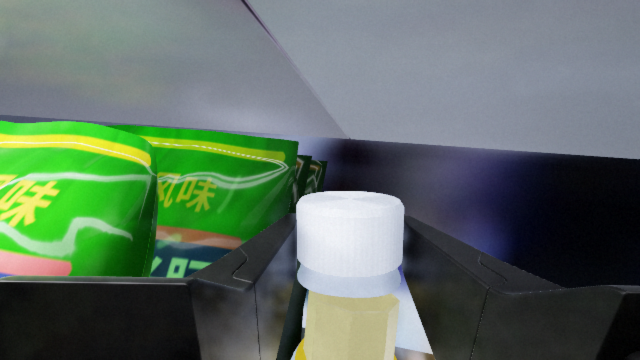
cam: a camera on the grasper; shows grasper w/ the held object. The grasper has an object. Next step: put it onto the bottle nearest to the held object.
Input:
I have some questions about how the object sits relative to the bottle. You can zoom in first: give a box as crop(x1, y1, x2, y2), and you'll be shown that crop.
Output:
crop(270, 160, 470, 360)
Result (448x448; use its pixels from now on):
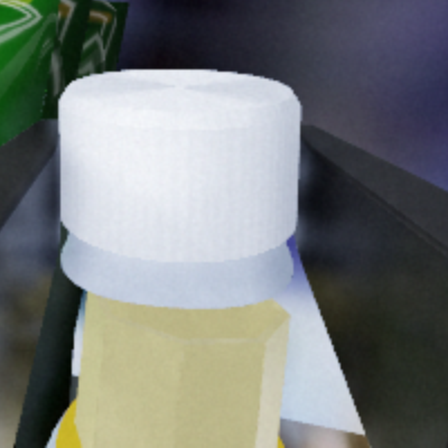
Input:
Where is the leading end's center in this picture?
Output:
[175, 249]
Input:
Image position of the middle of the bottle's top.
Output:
[186, 298]
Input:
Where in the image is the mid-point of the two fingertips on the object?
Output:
[162, 152]
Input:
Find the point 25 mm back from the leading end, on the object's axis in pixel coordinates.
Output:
[177, 95]
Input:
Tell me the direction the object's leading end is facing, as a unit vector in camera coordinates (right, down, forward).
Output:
[0.00, 0.99, 0.12]
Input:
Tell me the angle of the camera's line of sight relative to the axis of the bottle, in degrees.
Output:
68.6°
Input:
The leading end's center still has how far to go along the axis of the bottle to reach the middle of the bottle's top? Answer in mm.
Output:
6.6 mm
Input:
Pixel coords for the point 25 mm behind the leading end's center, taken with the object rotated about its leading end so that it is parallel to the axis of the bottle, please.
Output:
[191, 93]
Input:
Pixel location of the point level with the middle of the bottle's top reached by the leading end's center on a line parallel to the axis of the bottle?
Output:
[171, 290]
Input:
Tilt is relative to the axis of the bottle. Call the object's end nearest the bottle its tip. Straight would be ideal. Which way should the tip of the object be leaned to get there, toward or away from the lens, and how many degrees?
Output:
Toward the lens, 6.6°
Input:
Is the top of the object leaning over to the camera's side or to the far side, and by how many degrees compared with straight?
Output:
To the camera's side, 6.6 degrees.
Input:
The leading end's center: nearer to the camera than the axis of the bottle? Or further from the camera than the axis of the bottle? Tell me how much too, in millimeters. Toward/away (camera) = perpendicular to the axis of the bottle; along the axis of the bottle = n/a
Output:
further, 2.5 mm
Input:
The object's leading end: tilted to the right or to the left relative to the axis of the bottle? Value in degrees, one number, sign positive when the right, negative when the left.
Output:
4.4
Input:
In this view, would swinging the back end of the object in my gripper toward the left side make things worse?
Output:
Yes
